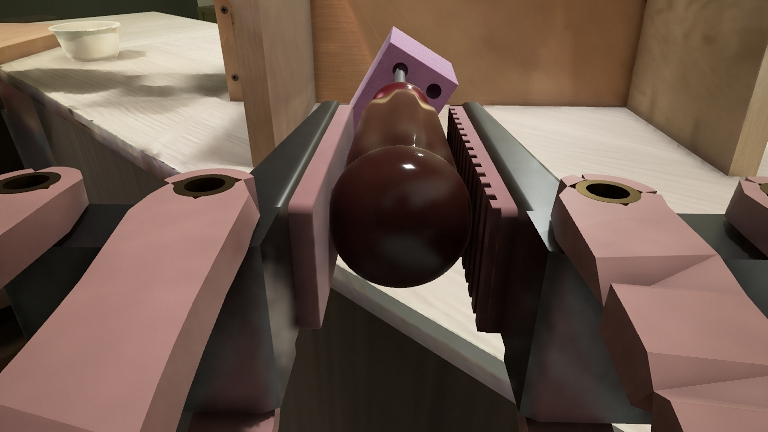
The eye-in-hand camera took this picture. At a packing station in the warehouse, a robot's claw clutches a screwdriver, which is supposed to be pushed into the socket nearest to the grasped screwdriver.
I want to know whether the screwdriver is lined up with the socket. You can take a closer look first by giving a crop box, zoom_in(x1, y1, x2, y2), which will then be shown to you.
zoom_in(350, 20, 450, 120)
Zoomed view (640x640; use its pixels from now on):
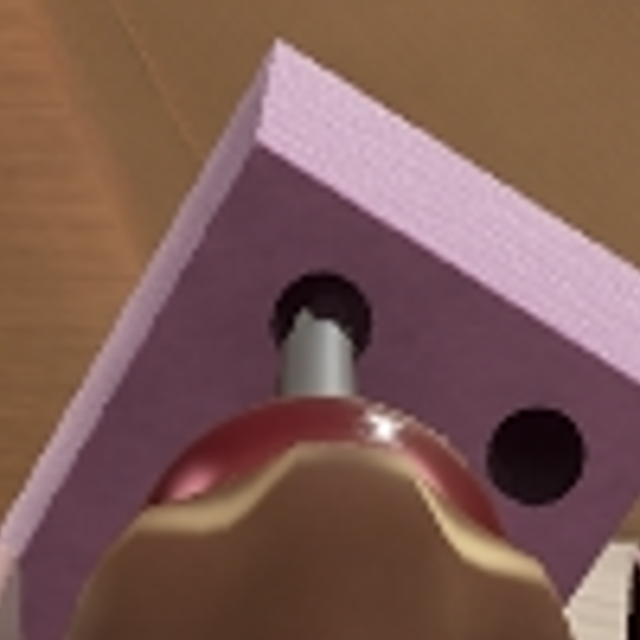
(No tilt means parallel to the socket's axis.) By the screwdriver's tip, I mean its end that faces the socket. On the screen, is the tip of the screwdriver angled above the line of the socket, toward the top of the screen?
No
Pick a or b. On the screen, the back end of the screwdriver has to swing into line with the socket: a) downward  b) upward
a
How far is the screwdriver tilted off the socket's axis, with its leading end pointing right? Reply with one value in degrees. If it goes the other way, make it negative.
-0.9
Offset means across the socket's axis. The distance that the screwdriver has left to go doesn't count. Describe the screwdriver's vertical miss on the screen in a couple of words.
Too far up
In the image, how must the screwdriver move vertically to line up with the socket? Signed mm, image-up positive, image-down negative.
-1.9 mm
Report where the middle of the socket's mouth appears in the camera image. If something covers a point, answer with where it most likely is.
(321, 324)
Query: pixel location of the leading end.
(316, 342)
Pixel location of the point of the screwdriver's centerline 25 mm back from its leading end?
(316, 384)
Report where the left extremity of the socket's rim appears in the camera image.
(270, 323)
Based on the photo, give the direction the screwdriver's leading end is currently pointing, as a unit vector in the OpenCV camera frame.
[0.03, -0.41, 0.91]
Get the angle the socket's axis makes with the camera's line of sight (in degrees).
13.0
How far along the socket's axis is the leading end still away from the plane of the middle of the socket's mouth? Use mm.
Hard to tell when looking along the axis: probably 11 to 40 mm. A look from the side would settle it.
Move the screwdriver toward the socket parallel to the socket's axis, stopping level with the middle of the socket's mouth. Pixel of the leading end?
(319, 301)
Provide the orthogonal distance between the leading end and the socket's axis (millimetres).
1.9
